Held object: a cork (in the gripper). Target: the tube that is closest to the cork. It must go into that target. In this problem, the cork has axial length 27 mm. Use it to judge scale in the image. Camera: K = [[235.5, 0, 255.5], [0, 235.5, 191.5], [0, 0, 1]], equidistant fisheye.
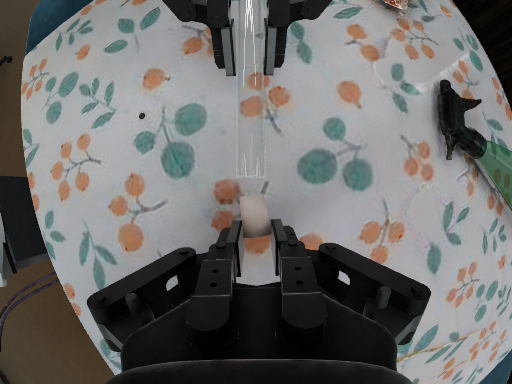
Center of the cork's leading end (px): (251, 195)
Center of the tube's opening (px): (251, 177)
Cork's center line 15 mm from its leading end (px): (254, 217)
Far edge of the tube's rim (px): (251, 178)
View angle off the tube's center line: 86.8 degrees
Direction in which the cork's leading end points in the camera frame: [-0.16, -0.98, 0.07]
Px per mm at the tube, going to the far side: 0.1
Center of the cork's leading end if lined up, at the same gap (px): (251, 195)
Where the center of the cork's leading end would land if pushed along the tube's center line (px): (251, 177)
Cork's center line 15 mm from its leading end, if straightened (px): (251, 218)
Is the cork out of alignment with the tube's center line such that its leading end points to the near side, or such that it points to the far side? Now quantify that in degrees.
4.4 degrees to the far side
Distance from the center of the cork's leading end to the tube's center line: 1 mm
